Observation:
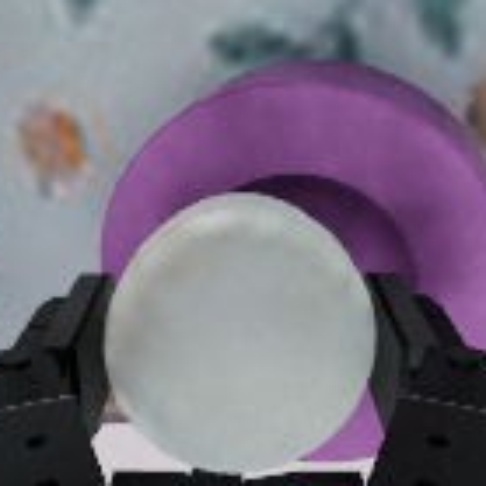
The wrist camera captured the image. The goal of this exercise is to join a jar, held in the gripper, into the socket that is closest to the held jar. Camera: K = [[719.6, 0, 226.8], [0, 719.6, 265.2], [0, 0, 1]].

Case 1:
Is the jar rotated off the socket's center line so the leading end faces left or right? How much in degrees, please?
Left, 9°

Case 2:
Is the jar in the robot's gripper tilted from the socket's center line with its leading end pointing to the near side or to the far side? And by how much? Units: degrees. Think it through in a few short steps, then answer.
If it were straight, the jar would be seen about 30° from end-on
It's seen about 19° from end-on
Its back end leans 30 - 19 = 11° to the near side, so its leading end points to the far side
Answer: Far side, 11°

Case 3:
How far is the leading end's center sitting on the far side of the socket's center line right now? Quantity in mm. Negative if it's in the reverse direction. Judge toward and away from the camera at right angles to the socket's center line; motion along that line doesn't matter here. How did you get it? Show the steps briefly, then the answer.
Leading end at (238, 301), socket at (294, 294)
Gap along the axis ≈ 6.9 mm
Pushed straight in, it lands at (244, 288)
Its miss has a component of 15.3 px to the far side
Scale that way ≈ 3.64 px/mm
Offset = 15.3 / 3.64 = 4.2 mm
Answer: 4.2

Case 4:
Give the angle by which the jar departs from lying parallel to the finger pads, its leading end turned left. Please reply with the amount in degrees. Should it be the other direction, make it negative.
0
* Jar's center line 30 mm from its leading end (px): (236, 352)
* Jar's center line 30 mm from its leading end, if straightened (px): (203, 368)
